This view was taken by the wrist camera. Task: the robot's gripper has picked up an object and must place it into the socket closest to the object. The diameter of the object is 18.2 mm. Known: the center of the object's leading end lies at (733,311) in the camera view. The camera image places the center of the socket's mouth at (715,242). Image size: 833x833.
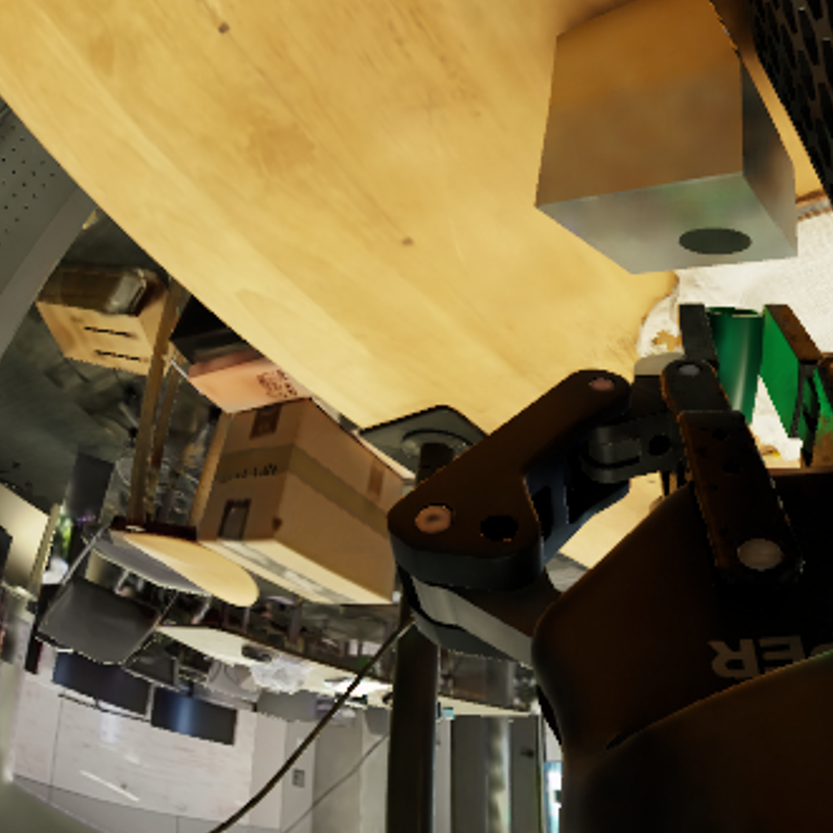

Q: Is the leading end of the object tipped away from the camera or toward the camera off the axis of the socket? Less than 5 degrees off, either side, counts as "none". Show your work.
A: If it were straight, the object would be seen about 74° from end-on
It's seen about 98° from end-on
Its tail end leans 98 - 74 = 24° away from the camera, so its leading end points toward the camera
Answer: toward
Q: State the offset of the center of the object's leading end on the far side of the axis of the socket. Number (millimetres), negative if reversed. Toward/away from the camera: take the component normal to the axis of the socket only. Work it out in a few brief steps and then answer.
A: Leading end at (733,311), socket at (715,242)
Gap along the axis ≈ 22.7 mm
Pushed straight in, it lands at (734,236)
Its miss has a component of 6.4 px toward the camera
Scale that way ≈ 1.28 px/mm
Offset = 6.4 / 1.28 = 5.0 mm
Answer: -5.0
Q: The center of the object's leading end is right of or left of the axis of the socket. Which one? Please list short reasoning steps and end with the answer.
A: Leading end at (733,311), socket at (715,242)
Gap along the axis ≈ 22.7 mm
Pushed straight in, it lands at (734,236)
Its miss has a component of 19.3 px right
Scale that way ≈ 3.37 px/mm
Offset = 19.3 / 3.37 = 5.7 mm
Answer: right
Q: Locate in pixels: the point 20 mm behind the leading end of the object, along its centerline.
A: (727,380)
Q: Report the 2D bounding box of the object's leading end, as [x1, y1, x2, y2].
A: [701, 306, 764, 316]
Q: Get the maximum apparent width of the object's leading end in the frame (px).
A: 63 px
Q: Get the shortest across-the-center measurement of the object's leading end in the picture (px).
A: 8 px
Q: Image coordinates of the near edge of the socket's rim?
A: (714,227)
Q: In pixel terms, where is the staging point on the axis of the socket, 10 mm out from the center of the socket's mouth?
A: (714,273)
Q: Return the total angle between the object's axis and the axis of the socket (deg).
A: 24 degrees
